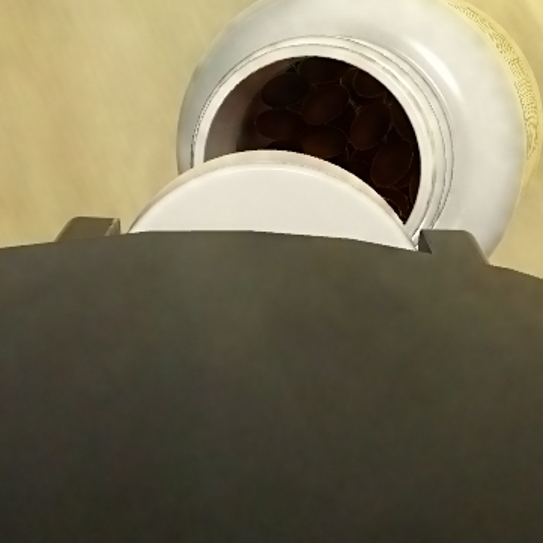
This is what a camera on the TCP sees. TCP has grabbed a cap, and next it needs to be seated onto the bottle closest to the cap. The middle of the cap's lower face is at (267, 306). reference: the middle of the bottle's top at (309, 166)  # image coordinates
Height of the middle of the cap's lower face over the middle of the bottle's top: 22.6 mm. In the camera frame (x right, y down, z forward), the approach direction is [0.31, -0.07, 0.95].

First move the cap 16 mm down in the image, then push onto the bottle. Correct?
No. That move goes the wrong way. Tilt the cap's rear end 13° left and 2° up in the image, pivoting on its leading end. Move the cap 16 mm up in the image. Then push it straight on.
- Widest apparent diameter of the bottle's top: 247 px
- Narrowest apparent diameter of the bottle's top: 238 px
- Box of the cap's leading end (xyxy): [110, 149, 427, 458]
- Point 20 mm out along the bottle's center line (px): (277, 181)
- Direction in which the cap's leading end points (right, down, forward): [0.10, -0.12, 0.99]
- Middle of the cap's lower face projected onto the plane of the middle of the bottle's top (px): (303, 276)
